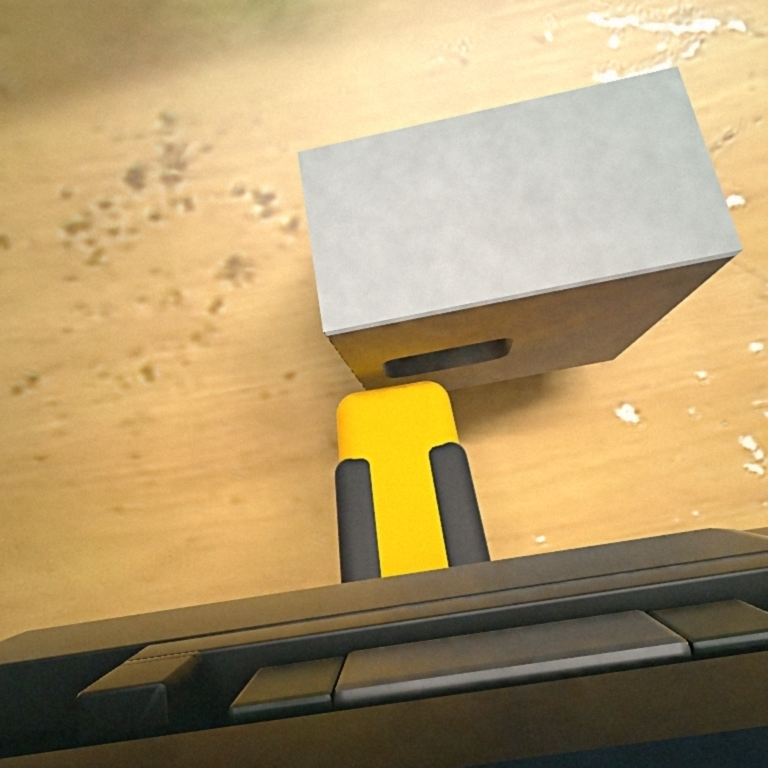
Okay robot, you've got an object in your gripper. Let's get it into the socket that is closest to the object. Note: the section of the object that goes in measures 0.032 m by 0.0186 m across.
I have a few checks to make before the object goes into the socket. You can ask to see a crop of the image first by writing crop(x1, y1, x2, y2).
crop(180, 240, 640, 700)
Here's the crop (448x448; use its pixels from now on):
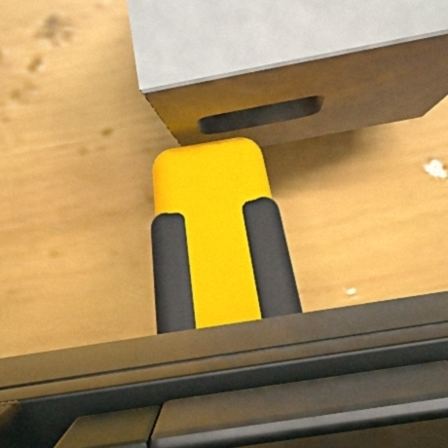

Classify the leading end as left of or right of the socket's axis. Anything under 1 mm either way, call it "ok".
left

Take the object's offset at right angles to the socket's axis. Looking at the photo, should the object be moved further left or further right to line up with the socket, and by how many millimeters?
Further right, 16.2 mm

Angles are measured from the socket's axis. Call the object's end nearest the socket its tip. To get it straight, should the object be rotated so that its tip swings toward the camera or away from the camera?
Toward the camera

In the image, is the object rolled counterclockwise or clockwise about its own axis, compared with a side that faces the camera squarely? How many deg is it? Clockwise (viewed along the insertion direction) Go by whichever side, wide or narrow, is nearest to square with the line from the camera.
counterclockwise, 2°

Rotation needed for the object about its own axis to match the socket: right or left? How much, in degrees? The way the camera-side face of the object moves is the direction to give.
left, 2°

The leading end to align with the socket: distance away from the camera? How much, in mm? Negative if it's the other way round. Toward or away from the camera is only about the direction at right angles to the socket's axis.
-8.3

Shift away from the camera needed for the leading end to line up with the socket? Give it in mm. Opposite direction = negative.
-8.3

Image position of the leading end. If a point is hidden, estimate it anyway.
(206, 153)

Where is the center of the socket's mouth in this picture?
(259, 116)

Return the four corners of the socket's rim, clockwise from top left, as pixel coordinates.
(193, 118), (327, 93), (318, 114), (202, 136)

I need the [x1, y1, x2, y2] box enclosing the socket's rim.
[193, 93, 327, 136]

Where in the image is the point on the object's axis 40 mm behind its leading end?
(226, 291)

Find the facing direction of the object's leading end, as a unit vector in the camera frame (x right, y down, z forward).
[-0.11, -0.80, 0.59]

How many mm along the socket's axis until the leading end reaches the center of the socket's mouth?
5.3 mm

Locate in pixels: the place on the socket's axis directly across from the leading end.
(263, 135)

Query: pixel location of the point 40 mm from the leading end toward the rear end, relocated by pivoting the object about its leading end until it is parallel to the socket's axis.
(231, 299)

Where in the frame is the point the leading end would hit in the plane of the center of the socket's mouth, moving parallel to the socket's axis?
(203, 134)
